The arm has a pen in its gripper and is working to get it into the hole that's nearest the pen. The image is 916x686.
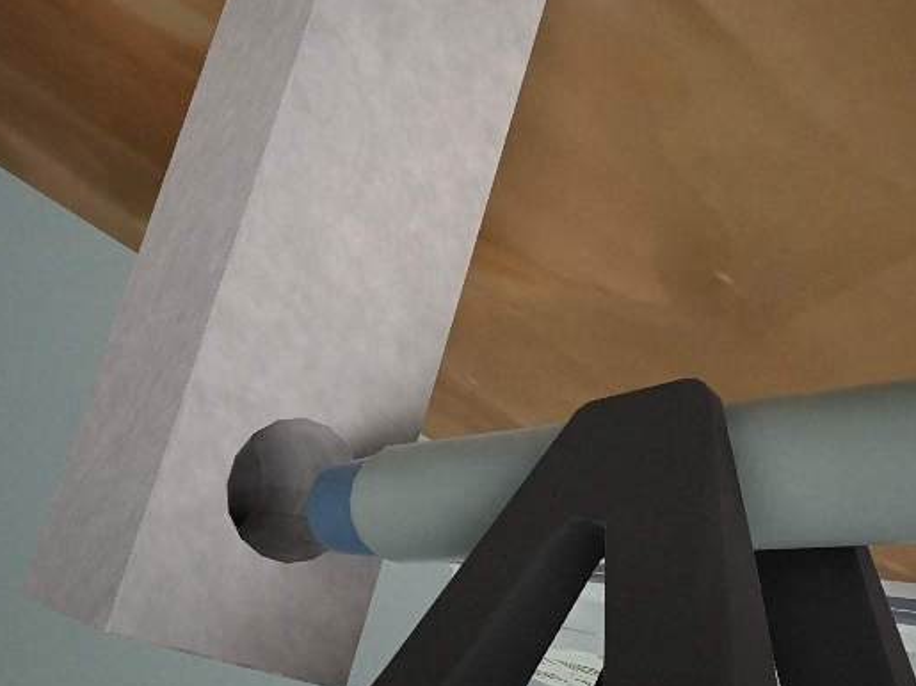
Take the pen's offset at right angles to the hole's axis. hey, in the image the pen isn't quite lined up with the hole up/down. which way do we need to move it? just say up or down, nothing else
up
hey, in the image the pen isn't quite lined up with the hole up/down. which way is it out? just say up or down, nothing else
down
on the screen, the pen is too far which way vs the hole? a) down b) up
a
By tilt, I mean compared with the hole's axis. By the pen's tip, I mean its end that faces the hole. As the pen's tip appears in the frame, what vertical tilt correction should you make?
Tip tilted up
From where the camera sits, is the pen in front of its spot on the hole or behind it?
behind
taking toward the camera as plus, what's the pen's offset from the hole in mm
-2 mm
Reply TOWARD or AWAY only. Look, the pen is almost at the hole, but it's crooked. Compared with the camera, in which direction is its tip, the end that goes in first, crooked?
TOWARD
